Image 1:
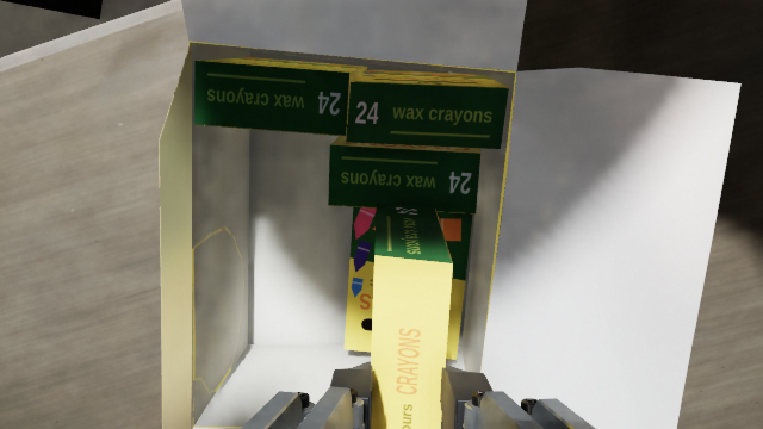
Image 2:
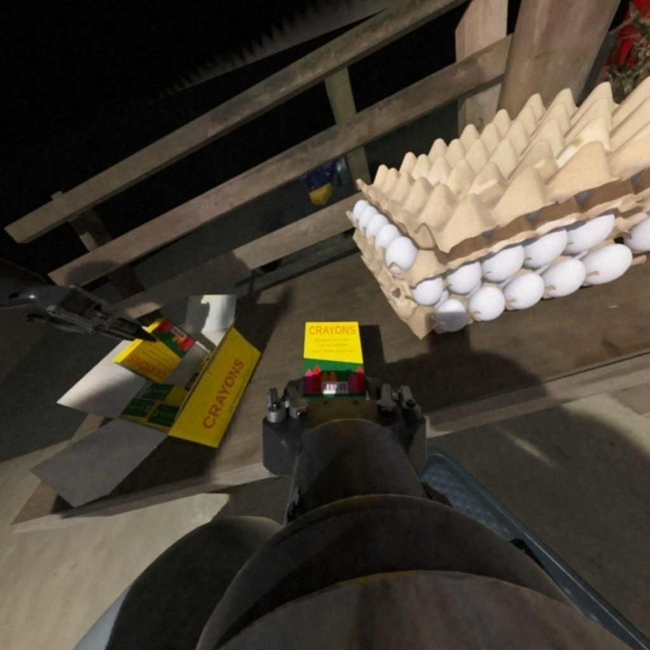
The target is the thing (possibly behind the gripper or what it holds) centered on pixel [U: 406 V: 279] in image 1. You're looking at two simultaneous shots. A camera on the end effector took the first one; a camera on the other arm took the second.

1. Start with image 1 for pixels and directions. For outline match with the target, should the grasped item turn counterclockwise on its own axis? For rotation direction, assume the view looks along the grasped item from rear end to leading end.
no
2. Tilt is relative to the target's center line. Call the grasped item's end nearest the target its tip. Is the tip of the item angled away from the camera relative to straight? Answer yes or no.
no
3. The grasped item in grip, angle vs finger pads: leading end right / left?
right
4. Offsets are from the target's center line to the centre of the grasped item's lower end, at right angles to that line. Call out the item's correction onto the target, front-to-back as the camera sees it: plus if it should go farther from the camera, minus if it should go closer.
+12.1 mm
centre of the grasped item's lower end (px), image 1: (401, 303)
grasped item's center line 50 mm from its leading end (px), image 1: (398, 358)
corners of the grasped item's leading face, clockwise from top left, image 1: (376, 203), (436, 206), (423, 394), (369, 391)
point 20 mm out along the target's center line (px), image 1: (406, 291)
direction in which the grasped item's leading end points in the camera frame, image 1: [0.05, -0.28, 0.96]
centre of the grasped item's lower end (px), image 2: (176, 360)
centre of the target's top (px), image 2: (206, 371)
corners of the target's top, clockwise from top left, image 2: (208, 352), (228, 353), (203, 394), (182, 391)
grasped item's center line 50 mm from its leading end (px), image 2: (152, 344)
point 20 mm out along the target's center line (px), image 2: (199, 367)
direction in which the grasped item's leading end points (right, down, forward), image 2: [0.31, 0.68, 0.66]
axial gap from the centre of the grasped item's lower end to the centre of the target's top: 68.6 mm
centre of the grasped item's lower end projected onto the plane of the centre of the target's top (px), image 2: (204, 376)
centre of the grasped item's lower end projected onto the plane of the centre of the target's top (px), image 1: (401, 259)
